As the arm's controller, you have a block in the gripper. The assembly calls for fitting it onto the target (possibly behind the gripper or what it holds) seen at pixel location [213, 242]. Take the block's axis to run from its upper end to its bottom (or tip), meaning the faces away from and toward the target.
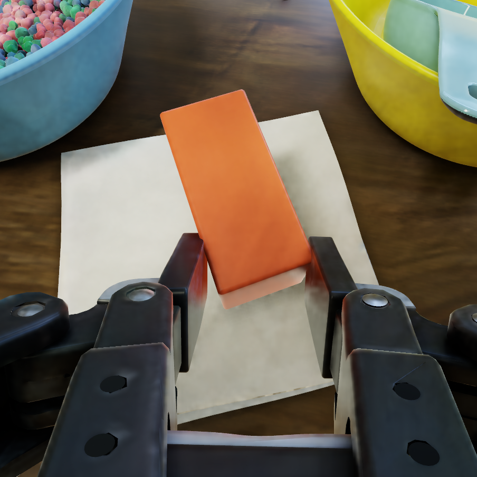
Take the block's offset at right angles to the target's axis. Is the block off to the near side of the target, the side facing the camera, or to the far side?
near

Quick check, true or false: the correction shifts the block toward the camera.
False

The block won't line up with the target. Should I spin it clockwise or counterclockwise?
Spin it 9° clockwise.

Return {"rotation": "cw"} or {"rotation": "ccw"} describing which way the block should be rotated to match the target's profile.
{"rotation": "cw"}

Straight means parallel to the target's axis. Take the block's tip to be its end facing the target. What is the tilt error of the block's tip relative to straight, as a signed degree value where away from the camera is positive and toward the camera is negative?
+10°

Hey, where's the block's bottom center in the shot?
[235, 217]

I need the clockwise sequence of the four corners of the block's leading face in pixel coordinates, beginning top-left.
[174, 158], [244, 137], [302, 282], [224, 310]

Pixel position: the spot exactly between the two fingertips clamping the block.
[255, 265]

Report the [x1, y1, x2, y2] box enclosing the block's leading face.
[174, 137, 302, 310]

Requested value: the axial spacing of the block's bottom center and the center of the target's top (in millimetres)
22.1 mm

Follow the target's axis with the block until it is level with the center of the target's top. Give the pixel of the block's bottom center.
[238, 243]
